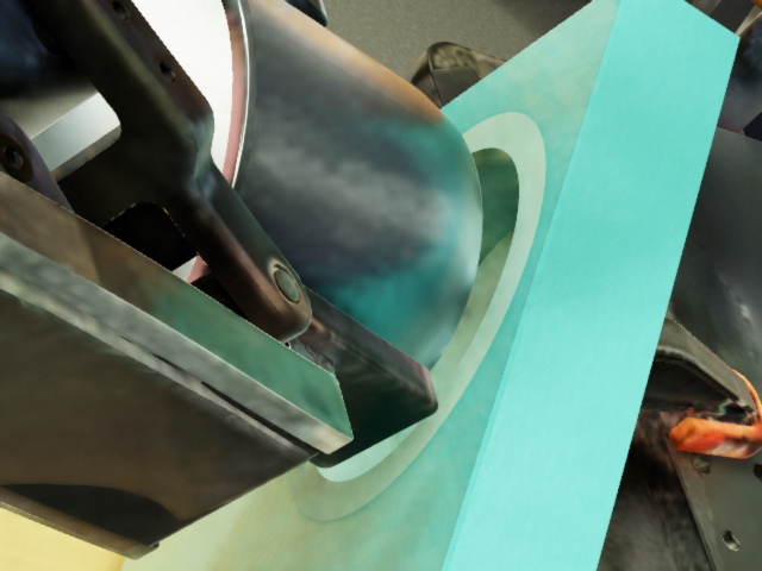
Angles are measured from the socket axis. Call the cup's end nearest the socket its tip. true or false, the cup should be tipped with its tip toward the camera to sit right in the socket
true

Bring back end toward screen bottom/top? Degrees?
Toward screen top, 10°

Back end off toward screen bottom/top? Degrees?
Toward screen bottom, 10°

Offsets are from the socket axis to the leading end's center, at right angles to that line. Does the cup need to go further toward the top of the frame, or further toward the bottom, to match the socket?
Further toward the bottom

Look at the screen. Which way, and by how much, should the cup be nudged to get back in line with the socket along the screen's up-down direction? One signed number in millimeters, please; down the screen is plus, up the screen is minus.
+5.1 mm

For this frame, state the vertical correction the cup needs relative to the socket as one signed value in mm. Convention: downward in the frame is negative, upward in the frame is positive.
-5.1 mm

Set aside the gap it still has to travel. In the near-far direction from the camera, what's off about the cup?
It's too near the camera.

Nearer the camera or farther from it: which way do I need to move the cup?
Farther from it.
